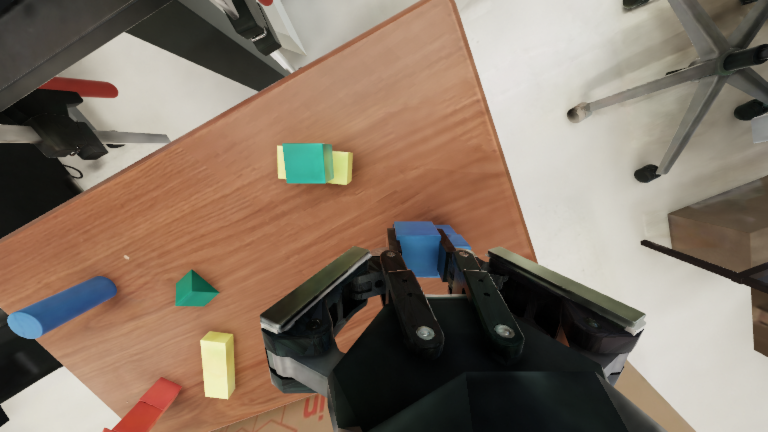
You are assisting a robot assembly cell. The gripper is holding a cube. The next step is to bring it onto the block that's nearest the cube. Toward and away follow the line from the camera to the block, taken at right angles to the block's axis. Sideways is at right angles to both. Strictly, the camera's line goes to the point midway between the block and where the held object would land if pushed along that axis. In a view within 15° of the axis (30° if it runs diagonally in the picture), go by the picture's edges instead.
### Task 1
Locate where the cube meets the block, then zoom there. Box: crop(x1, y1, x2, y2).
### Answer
crop(320, 160, 540, 380)
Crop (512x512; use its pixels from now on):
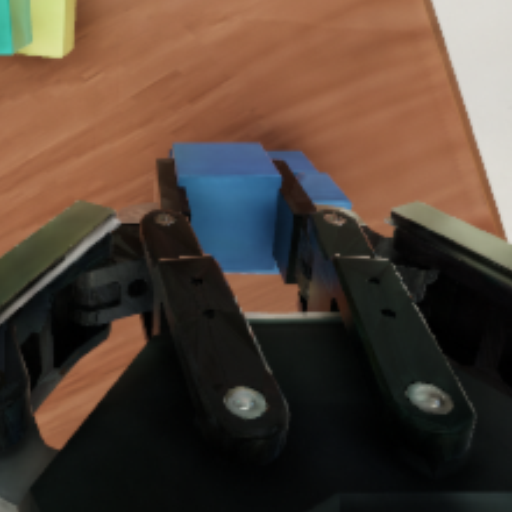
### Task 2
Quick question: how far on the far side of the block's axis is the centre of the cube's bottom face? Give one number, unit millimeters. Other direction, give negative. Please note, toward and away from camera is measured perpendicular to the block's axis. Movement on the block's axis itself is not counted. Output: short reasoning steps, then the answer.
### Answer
Leading end at (214, 184), block at (262, 238)
Gap along the axis ≈ 4.8 mm
Pushed straight on, it lands at (212, 179)
Its miss has a component of 72.0 px toward the camera
Scale that way ≈ 2.63 px/mm
Offset = 72.0 / 2.63 = 27.4 mm
=> -27.4
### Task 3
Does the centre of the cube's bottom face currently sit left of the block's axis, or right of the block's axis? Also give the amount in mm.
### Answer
9.4 mm left
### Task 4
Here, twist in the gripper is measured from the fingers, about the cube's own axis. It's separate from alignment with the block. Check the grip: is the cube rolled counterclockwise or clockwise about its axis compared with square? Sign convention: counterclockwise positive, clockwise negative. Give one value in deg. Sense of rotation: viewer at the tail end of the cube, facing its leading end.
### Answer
1
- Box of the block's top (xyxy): [176, 198, 353, 276]
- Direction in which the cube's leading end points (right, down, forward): [-0.03, -0.31, 0.95]
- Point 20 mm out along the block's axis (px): (274, 268)
